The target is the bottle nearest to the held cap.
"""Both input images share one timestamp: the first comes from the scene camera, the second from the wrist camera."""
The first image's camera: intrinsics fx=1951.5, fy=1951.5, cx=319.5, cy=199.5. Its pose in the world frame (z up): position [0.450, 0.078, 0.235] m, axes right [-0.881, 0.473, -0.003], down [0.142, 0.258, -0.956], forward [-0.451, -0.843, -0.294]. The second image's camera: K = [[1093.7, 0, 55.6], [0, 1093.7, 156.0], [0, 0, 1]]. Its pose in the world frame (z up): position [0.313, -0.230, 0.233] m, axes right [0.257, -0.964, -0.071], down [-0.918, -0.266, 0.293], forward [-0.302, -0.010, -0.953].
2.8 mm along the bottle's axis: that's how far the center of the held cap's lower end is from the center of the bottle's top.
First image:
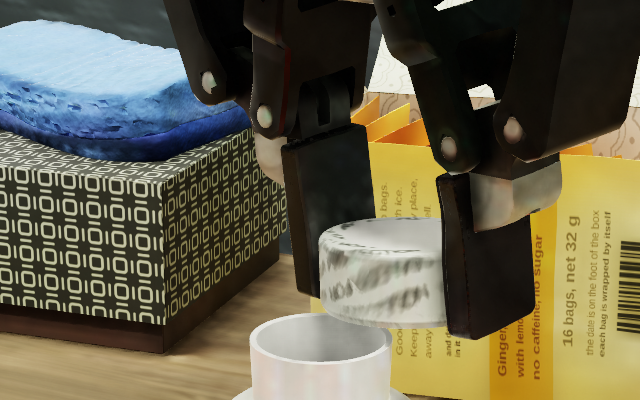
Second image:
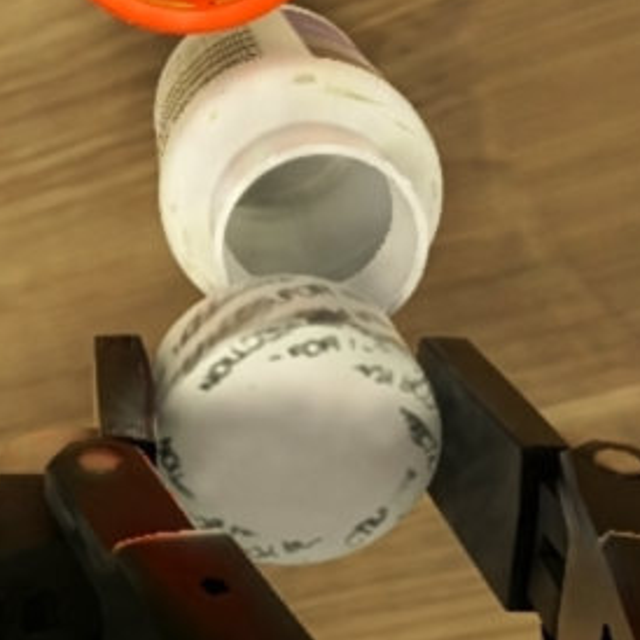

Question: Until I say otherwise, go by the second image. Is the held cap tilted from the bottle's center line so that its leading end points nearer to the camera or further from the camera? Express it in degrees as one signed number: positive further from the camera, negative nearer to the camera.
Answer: -4
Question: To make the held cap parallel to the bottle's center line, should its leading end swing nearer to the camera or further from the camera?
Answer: Further
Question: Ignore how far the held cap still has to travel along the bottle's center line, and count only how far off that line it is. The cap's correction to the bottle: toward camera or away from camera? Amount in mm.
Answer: Toward camera, 18.2 mm.
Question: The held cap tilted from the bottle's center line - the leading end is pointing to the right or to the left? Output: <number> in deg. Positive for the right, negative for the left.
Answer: -3
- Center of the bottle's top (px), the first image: [321, 337]
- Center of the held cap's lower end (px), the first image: [407, 308]
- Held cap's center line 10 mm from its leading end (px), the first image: [407, 264]
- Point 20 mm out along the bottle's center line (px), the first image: [320, 250]
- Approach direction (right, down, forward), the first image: [0.00, 0.96, 0.29]
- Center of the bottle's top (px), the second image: [319, 246]
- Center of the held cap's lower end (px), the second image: [276, 385]
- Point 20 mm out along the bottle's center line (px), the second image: [344, 304]
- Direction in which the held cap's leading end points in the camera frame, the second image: [0.00, -0.35, 0.94]
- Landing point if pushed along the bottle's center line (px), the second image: [274, 376]
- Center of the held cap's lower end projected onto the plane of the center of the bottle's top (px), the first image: [407, 319]
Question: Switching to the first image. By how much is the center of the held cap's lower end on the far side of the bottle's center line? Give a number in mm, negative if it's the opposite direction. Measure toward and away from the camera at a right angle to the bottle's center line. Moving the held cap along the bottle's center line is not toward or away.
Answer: 11.1
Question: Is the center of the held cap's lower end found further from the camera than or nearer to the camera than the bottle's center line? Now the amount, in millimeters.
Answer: Further, 11.1 mm
